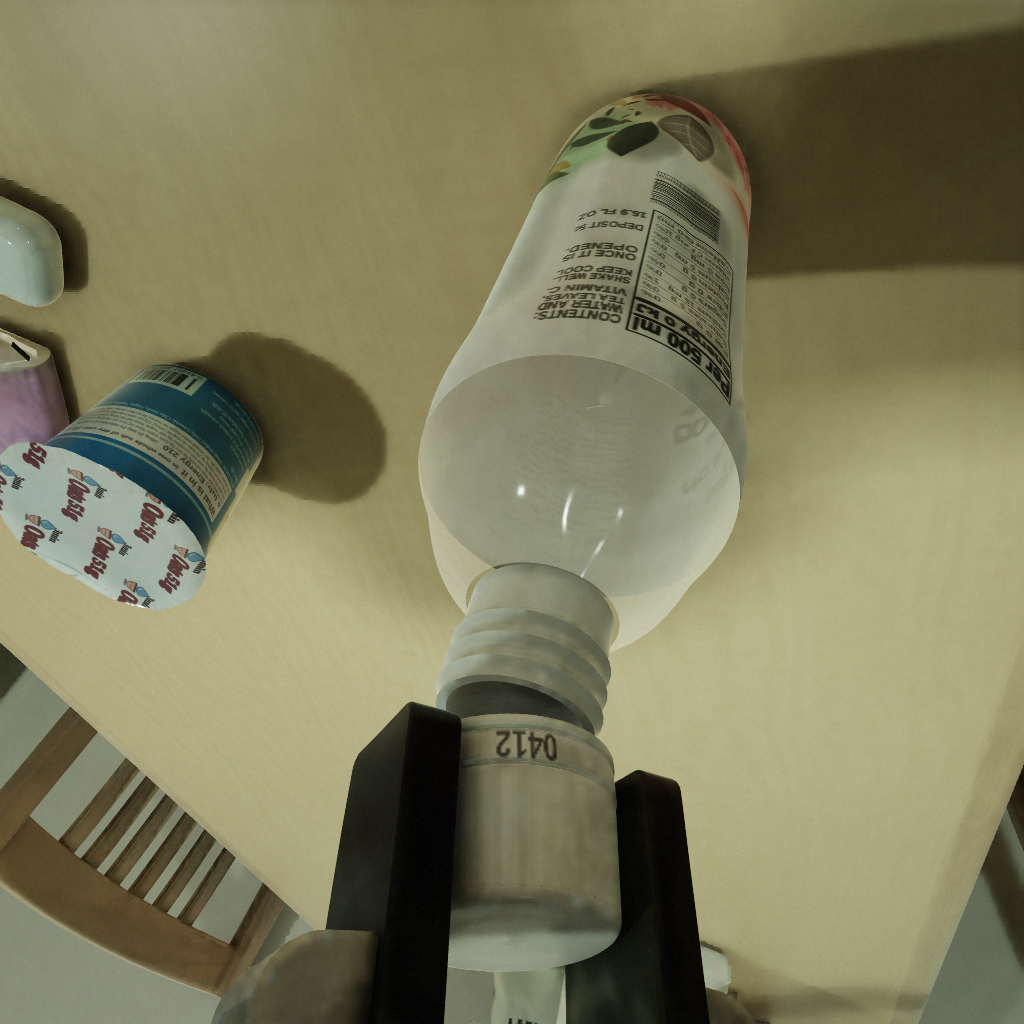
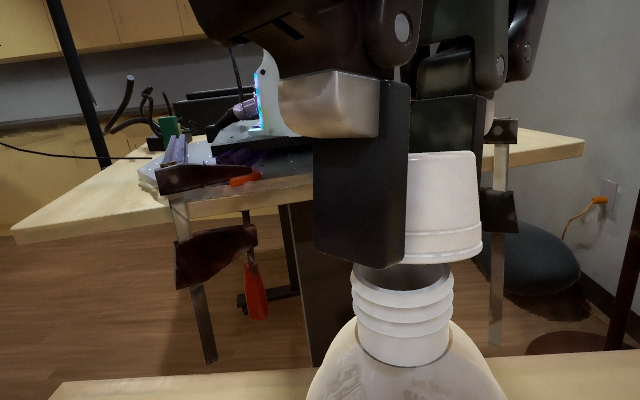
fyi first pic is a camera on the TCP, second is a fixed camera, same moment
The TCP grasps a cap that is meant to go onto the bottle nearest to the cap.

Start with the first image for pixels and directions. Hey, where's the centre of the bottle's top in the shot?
(514, 722)
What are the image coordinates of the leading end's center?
(505, 769)
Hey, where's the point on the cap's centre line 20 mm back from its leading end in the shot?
(507, 911)
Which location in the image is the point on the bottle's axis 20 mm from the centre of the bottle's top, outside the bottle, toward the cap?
(480, 852)
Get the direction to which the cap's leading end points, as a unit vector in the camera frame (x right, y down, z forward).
[-0.02, -0.69, 0.72]
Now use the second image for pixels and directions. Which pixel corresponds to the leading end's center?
(412, 246)
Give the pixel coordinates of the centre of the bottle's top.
(400, 266)
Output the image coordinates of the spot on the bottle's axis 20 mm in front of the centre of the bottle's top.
(397, 195)
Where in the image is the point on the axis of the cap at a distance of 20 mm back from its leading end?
(410, 167)
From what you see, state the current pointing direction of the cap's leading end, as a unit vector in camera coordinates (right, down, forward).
[0.05, 0.99, 0.11]
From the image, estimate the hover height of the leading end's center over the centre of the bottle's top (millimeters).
6 mm
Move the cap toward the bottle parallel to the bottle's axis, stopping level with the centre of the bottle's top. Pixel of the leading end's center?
(413, 266)
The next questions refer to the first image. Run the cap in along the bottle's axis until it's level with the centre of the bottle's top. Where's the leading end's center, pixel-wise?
(514, 733)
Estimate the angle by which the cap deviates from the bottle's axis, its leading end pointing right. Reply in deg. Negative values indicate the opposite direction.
-13.8
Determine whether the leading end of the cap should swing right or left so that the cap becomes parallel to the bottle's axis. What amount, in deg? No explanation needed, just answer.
Right, 13.8°
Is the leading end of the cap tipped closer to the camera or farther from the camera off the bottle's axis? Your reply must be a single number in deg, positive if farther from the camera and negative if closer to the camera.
2.8
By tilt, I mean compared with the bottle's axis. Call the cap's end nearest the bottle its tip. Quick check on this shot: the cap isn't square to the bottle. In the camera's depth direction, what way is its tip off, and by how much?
Away from the camera, 2.8°
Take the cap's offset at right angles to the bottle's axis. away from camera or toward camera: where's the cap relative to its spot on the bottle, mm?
away from camera, 3 mm
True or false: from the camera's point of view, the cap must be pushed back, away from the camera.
False
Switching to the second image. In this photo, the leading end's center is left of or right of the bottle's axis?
Right
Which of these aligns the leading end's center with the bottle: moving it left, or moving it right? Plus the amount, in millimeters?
Left, 3 mm
